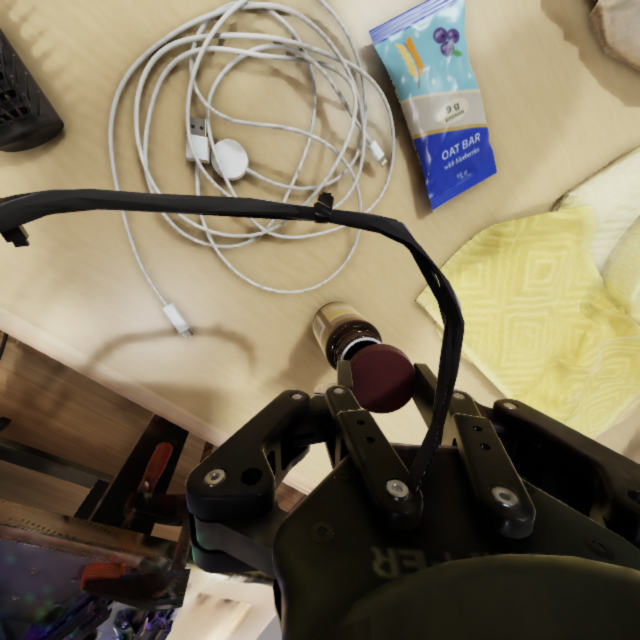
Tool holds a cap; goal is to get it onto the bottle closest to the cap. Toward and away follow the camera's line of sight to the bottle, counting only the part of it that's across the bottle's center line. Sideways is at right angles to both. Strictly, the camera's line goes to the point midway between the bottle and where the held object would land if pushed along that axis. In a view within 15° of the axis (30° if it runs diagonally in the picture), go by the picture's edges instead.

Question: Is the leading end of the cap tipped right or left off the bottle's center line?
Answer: Right

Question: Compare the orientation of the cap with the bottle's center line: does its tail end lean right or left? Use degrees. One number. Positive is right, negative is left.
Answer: -8.4

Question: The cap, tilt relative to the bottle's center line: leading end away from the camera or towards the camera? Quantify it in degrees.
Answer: Away, 12.4 deg

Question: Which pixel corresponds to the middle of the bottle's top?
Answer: (364,360)

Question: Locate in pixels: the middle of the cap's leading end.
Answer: (379,375)

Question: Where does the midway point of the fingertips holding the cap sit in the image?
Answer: (379,376)

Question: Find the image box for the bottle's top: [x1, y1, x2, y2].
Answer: [340, 337, 387, 382]

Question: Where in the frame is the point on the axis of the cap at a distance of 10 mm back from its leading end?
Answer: (381,382)

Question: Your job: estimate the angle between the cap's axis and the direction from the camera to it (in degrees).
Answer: 26.3 deg

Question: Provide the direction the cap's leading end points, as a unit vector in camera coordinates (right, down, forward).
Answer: [0.05, -0.23, 0.97]

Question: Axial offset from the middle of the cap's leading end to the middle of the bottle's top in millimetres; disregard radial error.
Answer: 26.6 mm

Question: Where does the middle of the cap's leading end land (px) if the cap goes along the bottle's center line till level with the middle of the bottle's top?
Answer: (364,356)

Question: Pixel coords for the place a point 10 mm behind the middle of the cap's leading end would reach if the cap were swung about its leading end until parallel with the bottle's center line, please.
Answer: (385,383)
